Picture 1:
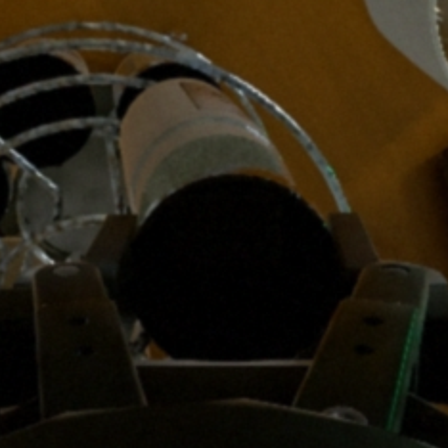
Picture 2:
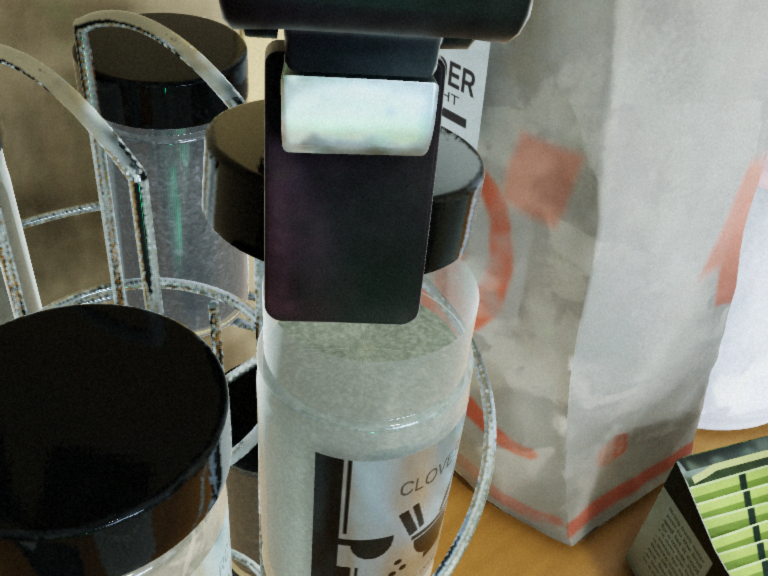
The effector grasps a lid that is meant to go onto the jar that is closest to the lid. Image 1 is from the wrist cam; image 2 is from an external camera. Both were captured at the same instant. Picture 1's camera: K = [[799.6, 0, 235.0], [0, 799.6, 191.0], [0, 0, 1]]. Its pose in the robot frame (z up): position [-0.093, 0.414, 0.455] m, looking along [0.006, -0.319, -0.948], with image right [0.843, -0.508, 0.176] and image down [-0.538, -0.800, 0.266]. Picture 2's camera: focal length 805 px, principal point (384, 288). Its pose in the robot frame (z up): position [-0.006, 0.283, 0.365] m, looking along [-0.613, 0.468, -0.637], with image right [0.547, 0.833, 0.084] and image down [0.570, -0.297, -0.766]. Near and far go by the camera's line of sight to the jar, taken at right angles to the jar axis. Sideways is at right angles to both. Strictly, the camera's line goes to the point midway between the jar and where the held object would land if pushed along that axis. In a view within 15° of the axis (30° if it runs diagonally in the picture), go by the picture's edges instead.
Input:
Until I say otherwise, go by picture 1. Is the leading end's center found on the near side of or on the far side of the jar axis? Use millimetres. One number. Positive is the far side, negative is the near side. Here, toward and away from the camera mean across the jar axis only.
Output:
6

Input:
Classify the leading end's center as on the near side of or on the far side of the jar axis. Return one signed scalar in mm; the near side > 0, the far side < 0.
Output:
-6

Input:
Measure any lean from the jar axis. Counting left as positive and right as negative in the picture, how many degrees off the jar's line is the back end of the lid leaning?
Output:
7°

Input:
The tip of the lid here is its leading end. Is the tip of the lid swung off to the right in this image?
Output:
Yes.

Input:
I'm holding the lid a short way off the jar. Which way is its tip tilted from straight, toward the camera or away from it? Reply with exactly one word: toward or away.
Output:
away

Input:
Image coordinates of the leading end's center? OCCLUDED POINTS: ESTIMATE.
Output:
(233, 262)

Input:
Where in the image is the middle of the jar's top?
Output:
(211, 196)

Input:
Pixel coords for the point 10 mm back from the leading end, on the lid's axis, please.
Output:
(233, 275)

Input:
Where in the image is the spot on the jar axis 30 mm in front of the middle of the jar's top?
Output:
(231, 233)

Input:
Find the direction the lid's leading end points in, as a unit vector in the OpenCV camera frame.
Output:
[-0.02, -0.20, 0.98]

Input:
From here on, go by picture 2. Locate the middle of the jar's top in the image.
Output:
(366, 343)

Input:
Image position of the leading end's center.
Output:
(339, 213)

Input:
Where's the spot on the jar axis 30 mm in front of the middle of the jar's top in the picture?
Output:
(379, 215)

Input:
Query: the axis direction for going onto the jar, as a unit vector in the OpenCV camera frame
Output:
[-0.08, 0.77, 0.64]

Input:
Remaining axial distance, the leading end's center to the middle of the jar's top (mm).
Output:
30 mm

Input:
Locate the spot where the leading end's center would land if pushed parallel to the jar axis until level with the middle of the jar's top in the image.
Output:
(331, 342)

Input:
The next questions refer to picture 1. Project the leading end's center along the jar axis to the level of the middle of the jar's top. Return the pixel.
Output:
(213, 221)

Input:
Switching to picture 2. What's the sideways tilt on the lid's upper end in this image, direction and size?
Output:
Right, 3°

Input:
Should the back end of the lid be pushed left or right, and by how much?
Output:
Left, 3°
